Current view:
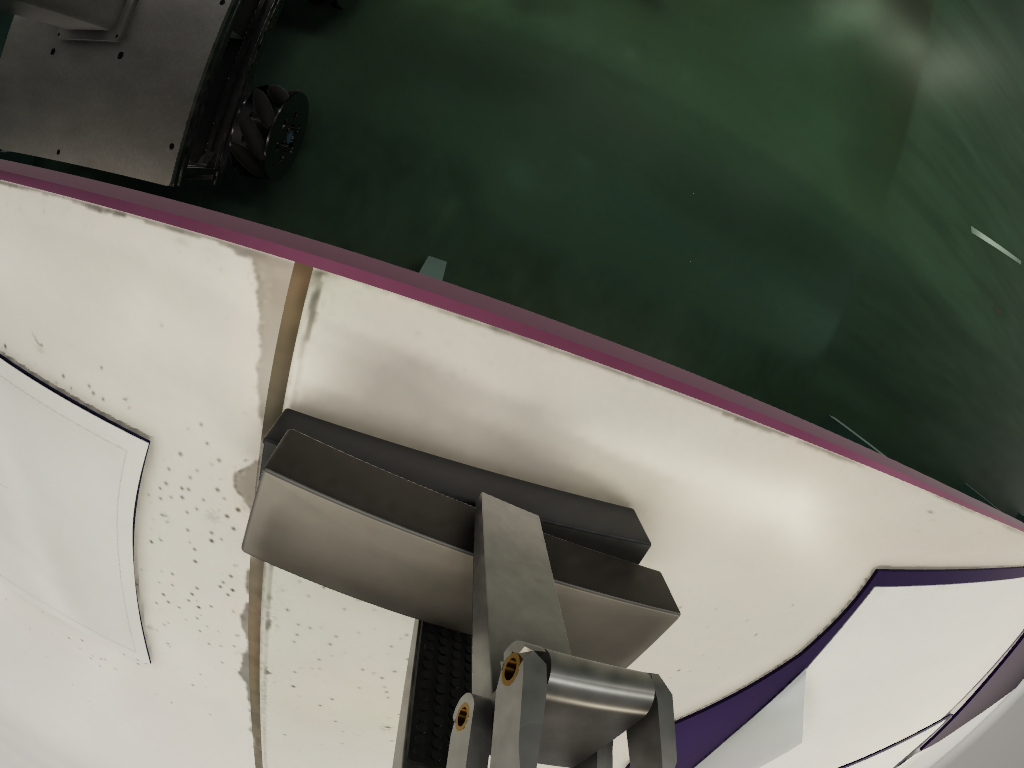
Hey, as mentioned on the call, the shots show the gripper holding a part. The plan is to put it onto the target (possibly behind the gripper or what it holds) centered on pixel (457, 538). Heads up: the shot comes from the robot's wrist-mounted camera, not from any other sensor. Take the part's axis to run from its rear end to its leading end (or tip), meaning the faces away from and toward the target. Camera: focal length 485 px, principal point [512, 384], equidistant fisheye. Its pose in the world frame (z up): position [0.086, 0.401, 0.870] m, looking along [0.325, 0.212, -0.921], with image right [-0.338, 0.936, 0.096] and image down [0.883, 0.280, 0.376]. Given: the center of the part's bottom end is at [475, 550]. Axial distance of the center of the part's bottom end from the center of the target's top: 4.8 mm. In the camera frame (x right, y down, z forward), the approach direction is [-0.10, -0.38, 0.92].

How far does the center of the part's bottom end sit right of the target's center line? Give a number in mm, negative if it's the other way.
6.3
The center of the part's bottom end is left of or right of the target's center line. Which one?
Right
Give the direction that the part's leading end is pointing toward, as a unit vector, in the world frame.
[0.00, 0.00, -1.00]
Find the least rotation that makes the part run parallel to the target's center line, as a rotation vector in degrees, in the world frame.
[0, 0, 0]
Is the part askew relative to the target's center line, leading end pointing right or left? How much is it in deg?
0°
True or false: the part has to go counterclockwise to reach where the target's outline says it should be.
True.
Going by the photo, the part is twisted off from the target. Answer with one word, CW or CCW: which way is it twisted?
CW
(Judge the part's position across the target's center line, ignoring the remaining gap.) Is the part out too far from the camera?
Yes
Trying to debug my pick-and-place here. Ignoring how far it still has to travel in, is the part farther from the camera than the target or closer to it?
Farther
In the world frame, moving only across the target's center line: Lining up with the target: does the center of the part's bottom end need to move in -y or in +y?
-y
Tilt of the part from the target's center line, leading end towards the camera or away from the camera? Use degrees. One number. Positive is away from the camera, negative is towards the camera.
0
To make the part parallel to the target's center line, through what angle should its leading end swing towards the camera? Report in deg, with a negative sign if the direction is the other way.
0
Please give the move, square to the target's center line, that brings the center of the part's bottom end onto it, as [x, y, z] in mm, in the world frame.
[0.5, -6.4, 0.0]
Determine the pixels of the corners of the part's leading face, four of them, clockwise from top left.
[289, 425], [662, 570], [611, 625], [263, 505]
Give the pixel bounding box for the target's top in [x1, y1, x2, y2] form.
[252, 436, 654, 603]
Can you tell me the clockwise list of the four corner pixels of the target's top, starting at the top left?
[261, 436], [654, 544], [613, 603], [252, 514]
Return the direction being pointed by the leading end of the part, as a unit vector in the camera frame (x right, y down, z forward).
[-0.10, -0.38, 0.92]
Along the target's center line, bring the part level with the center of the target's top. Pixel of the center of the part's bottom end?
[474, 541]
